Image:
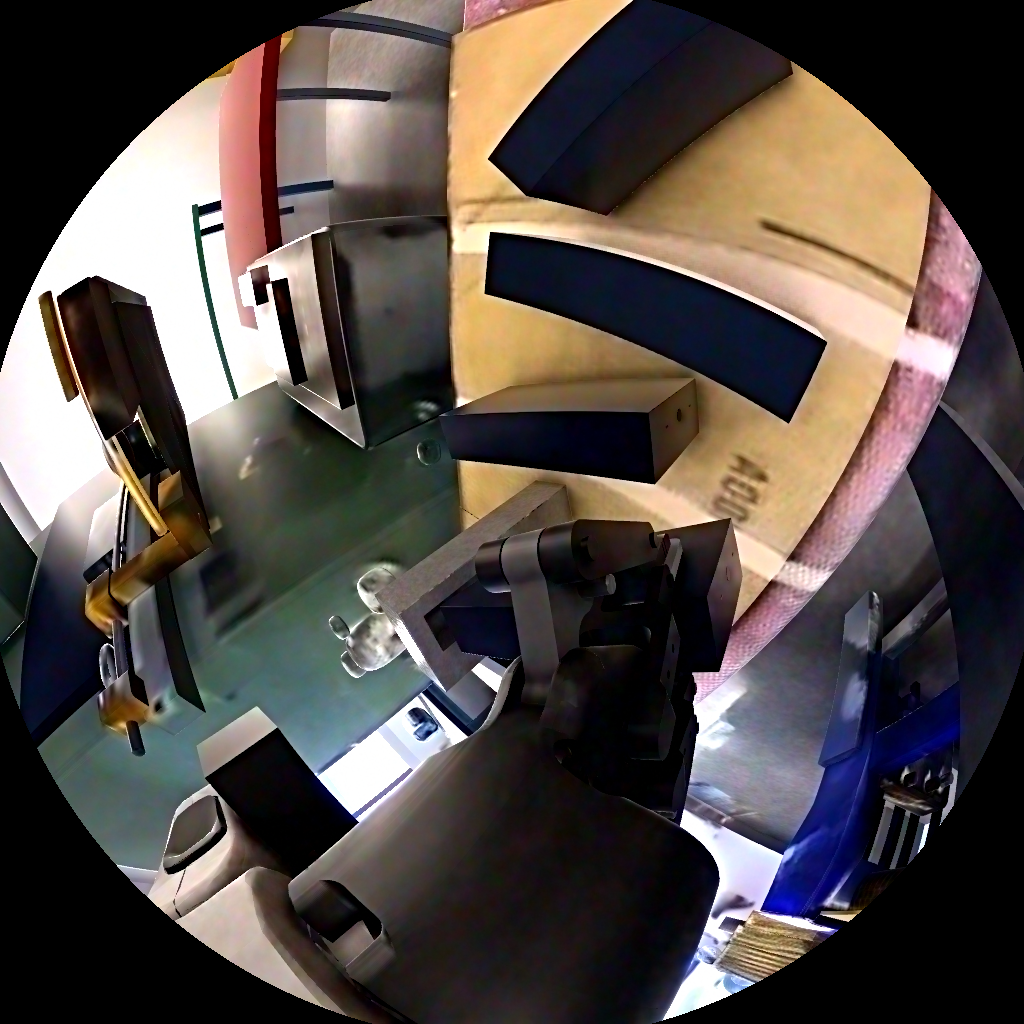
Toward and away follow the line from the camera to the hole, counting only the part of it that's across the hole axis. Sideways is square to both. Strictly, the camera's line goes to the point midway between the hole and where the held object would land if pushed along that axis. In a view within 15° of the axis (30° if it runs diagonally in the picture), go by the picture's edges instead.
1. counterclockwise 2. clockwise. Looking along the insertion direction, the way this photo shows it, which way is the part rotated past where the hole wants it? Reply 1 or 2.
2
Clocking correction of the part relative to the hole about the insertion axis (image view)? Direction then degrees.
CCW 9.8 deg
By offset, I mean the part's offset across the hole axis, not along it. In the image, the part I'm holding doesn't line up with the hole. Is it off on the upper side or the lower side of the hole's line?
upper
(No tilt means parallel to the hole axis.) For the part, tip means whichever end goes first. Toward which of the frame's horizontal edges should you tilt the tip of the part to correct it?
Toward the top edge
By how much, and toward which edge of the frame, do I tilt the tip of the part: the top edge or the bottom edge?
17.6° toward the top edge
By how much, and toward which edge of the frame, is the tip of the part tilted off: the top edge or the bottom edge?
17.6° toward the bottom edge
